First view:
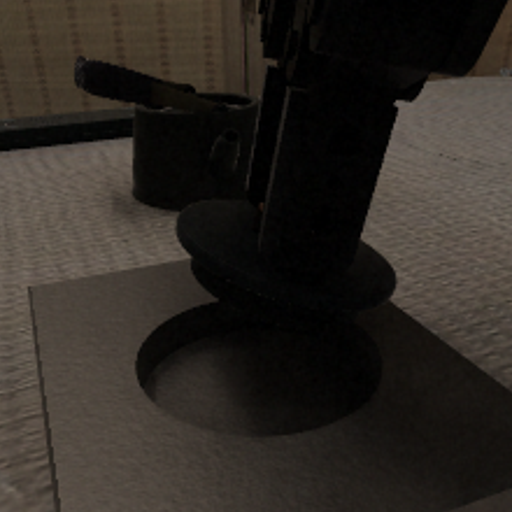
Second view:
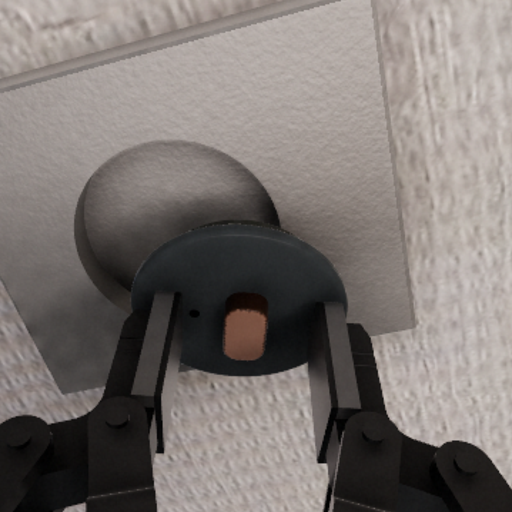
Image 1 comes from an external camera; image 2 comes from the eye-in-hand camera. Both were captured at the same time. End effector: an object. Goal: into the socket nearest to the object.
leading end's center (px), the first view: (275, 283)
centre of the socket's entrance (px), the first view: (257, 353)
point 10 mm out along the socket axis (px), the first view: (257, 320)
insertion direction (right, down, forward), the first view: [0.03, 0.84, 0.55]
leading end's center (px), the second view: (240, 283)
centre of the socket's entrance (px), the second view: (178, 242)
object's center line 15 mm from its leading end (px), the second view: (238, 321)
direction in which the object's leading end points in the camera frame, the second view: [0.03, -0.73, 0.68]
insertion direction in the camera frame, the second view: [0.02, -0.52, 0.86]
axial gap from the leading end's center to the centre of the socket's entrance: 10.1 mm
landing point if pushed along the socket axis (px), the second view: (241, 266)
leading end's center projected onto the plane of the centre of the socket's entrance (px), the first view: (275, 315)
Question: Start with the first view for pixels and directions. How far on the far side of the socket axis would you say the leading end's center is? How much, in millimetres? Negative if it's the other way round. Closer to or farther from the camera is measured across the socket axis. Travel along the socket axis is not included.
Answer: 20.4
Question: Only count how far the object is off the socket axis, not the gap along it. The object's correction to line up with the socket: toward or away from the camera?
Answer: Toward
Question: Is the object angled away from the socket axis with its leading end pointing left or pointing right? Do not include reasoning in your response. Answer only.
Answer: left
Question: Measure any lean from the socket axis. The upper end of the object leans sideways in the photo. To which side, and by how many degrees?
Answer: Right, 16°
